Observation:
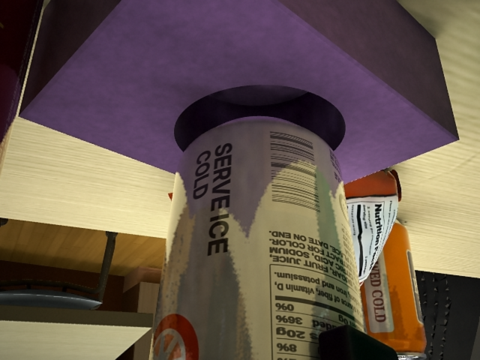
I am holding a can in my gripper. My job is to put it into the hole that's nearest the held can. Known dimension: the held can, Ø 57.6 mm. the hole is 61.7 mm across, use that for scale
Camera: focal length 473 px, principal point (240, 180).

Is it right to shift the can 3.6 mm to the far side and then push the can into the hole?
No. That move goes the wrong way. Tilt the can's tail end 15° to the far side, pivoting on its leading end. Move the can 3.6 mm to the near side. Then push it straight in.
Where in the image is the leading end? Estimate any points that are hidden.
(258, 163)
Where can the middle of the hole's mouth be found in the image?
(259, 137)
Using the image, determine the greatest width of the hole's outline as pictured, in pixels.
171
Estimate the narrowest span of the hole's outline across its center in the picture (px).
90
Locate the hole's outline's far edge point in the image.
(260, 175)
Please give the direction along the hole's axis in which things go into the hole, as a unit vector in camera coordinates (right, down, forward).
[0.00, -0.90, 0.44]
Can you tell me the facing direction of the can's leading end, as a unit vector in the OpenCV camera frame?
[0.02, -0.76, 0.65]
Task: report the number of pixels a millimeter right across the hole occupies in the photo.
2.7
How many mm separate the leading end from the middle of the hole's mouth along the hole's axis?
8.7 mm
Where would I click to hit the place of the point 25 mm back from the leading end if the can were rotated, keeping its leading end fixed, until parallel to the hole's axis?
(259, 227)
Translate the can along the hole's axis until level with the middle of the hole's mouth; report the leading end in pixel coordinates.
(257, 142)
